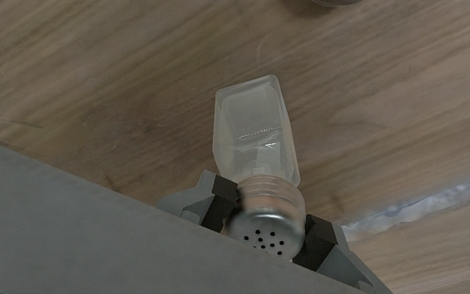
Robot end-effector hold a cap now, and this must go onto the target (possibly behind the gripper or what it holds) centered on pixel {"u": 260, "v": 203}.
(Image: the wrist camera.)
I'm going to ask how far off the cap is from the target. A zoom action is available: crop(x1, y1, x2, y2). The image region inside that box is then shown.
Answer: crop(180, 100, 350, 270)
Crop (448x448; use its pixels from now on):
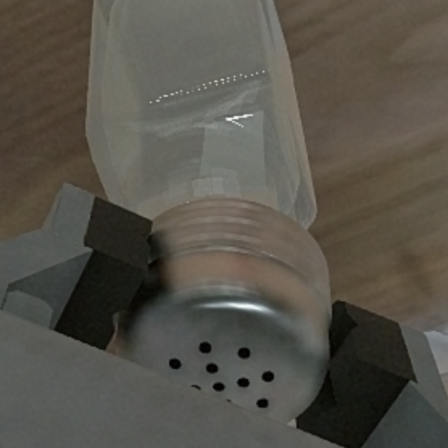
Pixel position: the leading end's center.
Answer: [225, 280]
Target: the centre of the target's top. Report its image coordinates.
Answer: [211, 271]
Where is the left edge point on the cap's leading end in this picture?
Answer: [124, 281]
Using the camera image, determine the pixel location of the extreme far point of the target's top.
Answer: [217, 340]
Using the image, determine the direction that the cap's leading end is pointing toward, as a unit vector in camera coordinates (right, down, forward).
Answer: [0.11, -0.52, 0.85]
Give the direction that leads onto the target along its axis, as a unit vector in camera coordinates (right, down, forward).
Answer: [0.01, -0.52, 0.85]
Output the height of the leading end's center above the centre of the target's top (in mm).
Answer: 2
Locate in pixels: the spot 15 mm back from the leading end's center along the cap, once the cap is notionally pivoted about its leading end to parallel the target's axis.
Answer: [231, 348]
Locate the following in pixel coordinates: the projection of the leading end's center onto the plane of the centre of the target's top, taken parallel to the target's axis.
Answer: [224, 272]
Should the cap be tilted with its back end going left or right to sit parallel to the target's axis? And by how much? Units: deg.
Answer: 5.7° right
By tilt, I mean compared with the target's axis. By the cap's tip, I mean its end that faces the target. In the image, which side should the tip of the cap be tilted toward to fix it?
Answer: Left
